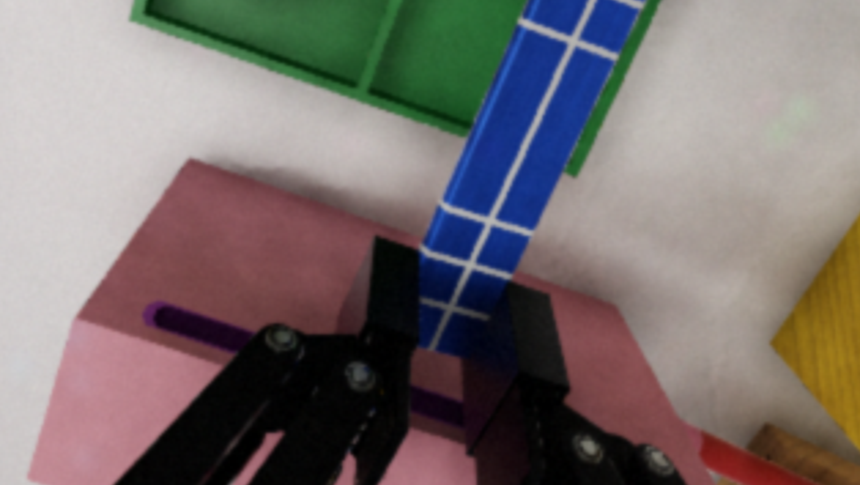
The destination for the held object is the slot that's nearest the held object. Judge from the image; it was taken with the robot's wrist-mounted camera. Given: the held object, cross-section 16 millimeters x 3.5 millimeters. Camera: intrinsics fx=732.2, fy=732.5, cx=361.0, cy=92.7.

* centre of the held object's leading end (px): [427, 346]
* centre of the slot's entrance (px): [423, 401]
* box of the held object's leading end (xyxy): [380, 328, 473, 365]
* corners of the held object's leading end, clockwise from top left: [380, 328], [468, 351], [473, 365], [383, 342]
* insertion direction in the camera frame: [-0.34, 0.90, 0.27]
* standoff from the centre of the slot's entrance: 11 mm
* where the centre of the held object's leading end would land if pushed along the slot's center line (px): [403, 399]
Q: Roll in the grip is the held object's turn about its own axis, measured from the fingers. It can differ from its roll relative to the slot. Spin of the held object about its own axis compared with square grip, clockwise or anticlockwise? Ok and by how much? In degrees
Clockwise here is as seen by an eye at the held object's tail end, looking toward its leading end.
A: anticlockwise, 8°
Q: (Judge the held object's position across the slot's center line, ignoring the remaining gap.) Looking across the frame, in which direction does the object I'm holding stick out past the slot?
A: To the left.
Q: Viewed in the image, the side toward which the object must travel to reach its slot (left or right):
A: Right
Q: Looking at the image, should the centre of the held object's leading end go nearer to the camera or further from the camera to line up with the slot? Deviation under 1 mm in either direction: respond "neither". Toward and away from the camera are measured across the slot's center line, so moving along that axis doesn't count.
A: further
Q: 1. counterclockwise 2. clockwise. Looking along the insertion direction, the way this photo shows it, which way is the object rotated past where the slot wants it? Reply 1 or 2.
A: 1
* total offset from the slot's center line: 4 mm
